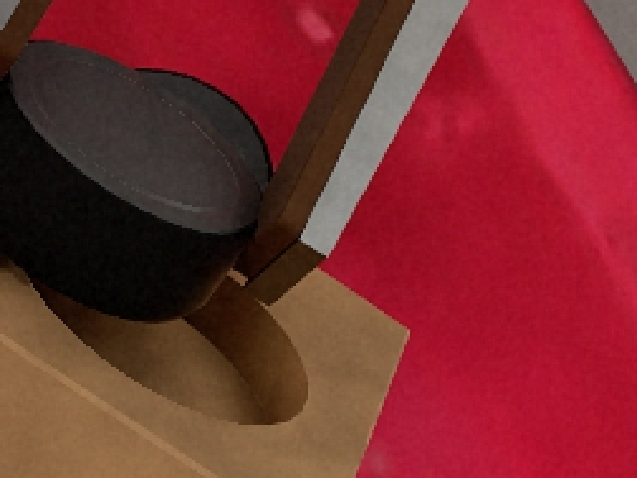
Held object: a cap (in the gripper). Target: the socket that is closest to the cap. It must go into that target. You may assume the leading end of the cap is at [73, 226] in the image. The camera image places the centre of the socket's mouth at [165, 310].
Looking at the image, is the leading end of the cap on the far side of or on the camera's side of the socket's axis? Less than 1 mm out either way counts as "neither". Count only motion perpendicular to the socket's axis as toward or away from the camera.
far side
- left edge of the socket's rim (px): [22, 215]
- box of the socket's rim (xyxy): [15, 202, 308, 425]
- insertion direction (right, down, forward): [-0.58, 0.76, 0.28]
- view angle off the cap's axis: 65°
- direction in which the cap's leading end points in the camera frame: [-0.59, 0.75, 0.29]
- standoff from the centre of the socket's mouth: 1 mm
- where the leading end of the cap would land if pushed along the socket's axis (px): [67, 234]
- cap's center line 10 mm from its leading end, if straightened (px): [119, 159]
